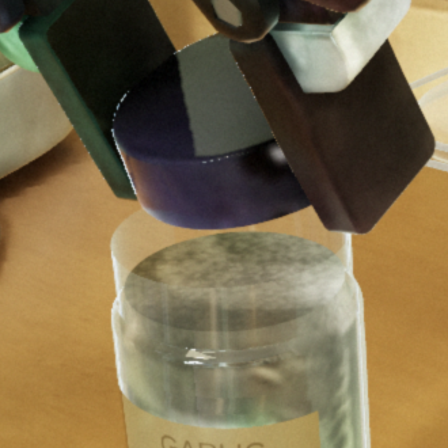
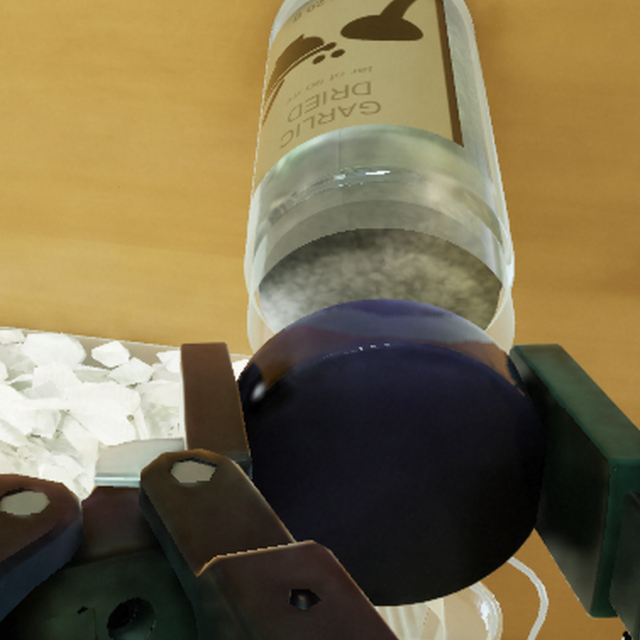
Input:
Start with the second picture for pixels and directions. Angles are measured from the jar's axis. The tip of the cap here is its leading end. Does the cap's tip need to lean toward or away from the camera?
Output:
It needs to lean toward the camera.

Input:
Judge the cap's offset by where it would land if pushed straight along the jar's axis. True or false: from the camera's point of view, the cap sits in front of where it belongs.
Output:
False

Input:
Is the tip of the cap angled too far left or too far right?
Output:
Too far left

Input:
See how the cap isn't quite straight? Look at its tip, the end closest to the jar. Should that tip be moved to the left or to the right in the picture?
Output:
Right

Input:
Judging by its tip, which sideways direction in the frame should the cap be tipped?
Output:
Right

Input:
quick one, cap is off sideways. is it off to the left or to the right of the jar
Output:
to the left
